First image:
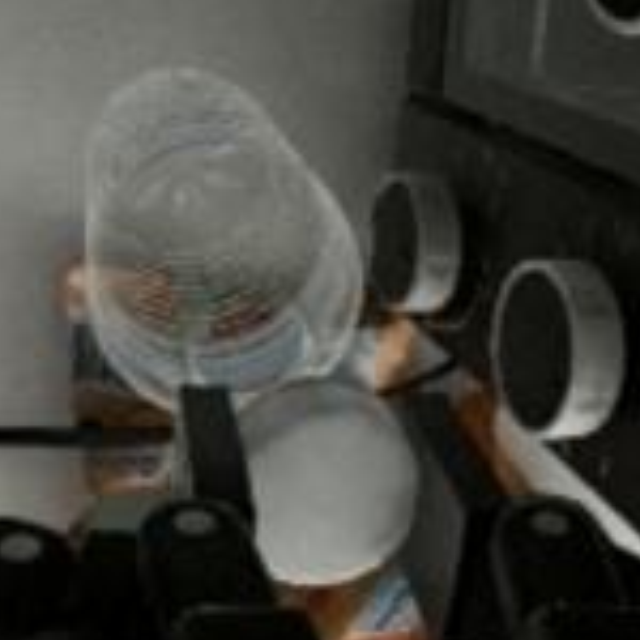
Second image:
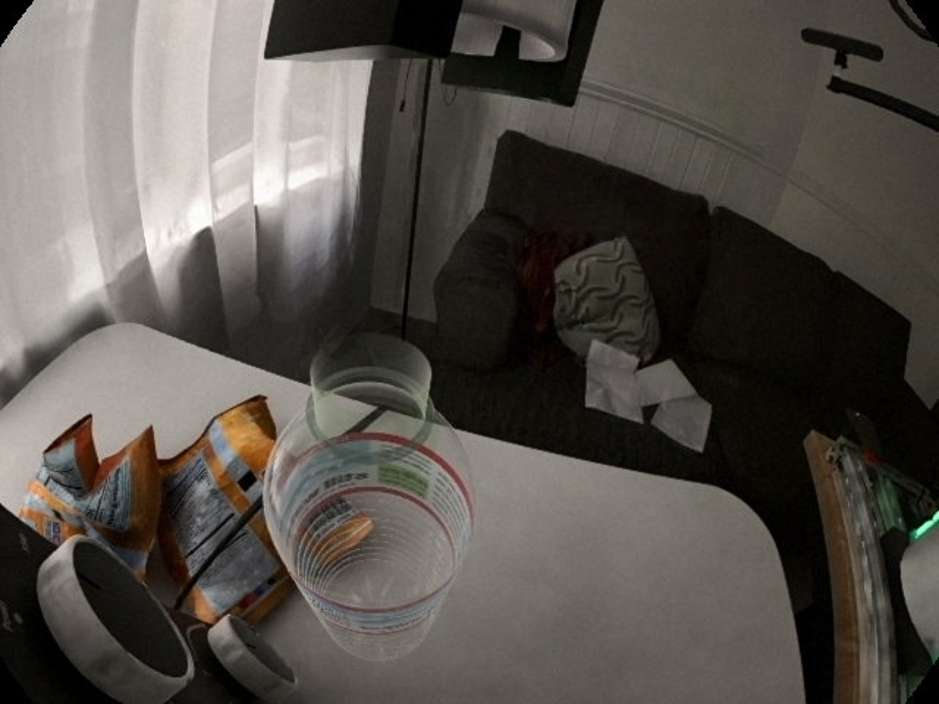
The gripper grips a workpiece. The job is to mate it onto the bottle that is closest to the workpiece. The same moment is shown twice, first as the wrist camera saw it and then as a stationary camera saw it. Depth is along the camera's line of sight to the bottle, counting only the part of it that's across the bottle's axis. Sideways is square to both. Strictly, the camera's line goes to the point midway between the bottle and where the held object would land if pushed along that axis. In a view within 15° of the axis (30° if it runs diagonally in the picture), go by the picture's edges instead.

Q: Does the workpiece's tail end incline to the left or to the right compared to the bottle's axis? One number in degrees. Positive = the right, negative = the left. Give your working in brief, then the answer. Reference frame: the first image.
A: Leading end at [312, 465]
10 mm back along its center line: [323, 500]
If it were straight, that would be at [325, 499]
The difference has a component of 1.7 px to the left
At about 7.56 px/mm, that's 1.7 / 7.56 = 0.2 mm
Its tail end leans asin(0.2 / 10) = 1° that way, so its leading end points to the right
Answer: -1
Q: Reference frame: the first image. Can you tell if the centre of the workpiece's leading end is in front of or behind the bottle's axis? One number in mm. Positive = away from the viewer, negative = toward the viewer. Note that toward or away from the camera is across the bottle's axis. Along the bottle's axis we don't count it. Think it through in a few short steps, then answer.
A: The first image: leading end at [312, 465], bottle at [247, 344]
The second image: leading end at [456, 37], bottle at [370, 407]
Let g be the gap along the axis, d the offset away from the first image's camera, and s the offset to the right in the first image
s ≈ 3.1 mm
In the first image it looks 19.0 mm out along the axis: 0.39 g + 0.92 d - 0.02 s = 19.0
In the second image it looks 43.6 mm out along the axis: 0.7 g + 0.27 d - 0.66 s = 43.6
Solving: g = 68.4 mm, d = -8.3 mm
Answer: -8.3
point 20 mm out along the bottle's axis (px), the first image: [261, 384]
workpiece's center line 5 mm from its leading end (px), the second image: [463, 2]
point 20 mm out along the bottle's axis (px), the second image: [371, 330]
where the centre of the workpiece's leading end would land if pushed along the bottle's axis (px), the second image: [402, 429]
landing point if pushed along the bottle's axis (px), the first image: [247, 300]
